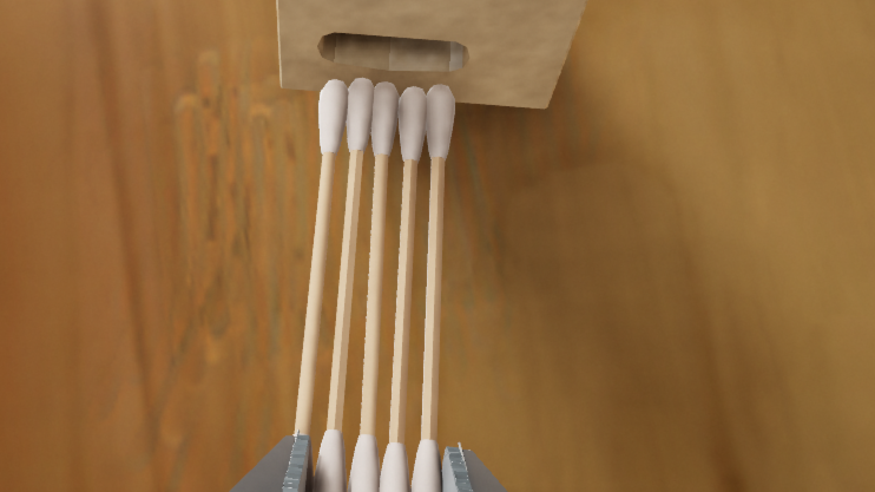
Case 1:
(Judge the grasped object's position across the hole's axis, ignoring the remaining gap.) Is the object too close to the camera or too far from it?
Too close
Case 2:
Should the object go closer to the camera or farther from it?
Farther
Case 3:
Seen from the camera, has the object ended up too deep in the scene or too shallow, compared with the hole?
Too shallow
